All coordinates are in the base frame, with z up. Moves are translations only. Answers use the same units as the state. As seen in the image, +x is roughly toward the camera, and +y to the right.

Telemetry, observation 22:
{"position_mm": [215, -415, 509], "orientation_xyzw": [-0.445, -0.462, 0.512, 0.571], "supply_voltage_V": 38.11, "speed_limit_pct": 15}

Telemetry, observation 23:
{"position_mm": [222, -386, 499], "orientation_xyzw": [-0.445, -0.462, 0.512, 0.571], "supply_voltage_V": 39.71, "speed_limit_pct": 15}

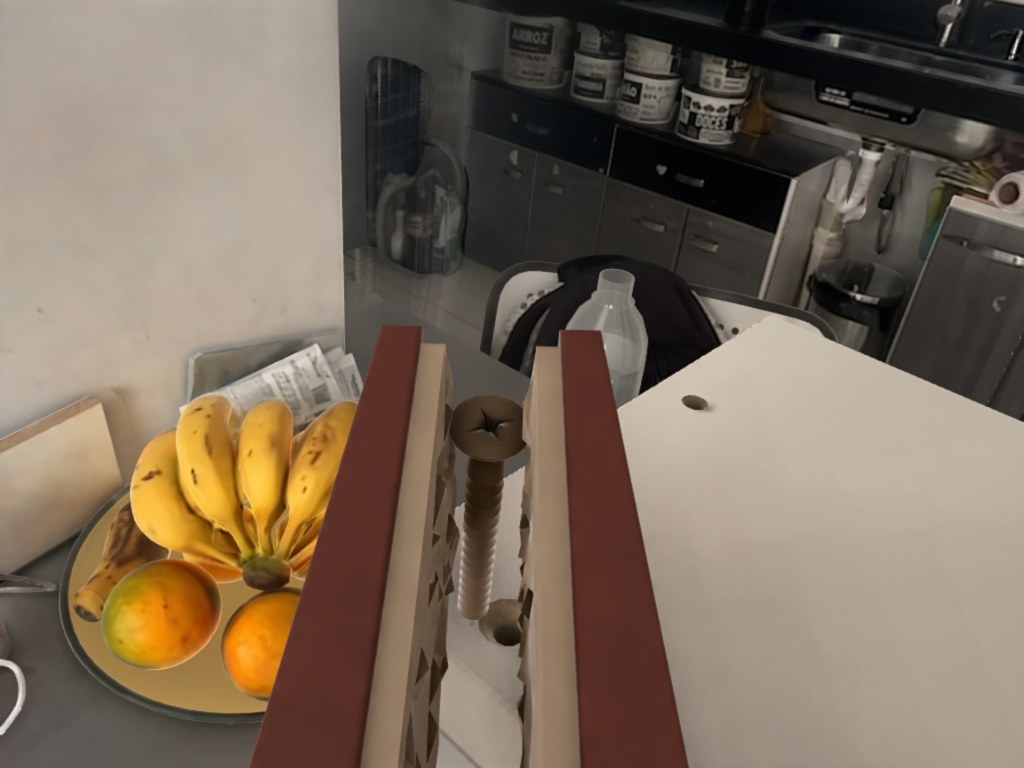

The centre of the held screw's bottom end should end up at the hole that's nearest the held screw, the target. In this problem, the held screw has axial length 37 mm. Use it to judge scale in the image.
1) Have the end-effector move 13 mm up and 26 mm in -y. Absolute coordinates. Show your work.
Now at [222, -386, 499]
Move by [0, -26, 13]
x: 222 + 0 = 222
y: -386 - 26 = -412
z: 499 + 13 = 512
=> [222, -412, 512]

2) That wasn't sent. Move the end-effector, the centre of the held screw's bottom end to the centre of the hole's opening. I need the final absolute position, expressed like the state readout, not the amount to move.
[221, -381, 498]
